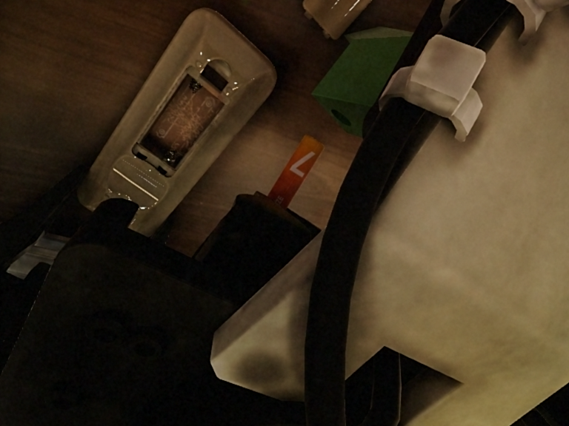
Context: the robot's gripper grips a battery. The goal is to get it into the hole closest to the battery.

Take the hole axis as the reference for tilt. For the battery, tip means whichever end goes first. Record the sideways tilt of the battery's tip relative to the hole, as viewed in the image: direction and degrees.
Left, 6.4°
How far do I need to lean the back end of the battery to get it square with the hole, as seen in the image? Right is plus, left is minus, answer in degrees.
-6.4°
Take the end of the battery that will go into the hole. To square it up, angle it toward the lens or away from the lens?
Away from the lens
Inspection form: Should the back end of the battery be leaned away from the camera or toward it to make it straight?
The back end should be leaned 3.7° toward the camera.
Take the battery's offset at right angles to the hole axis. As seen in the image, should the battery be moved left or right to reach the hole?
Right
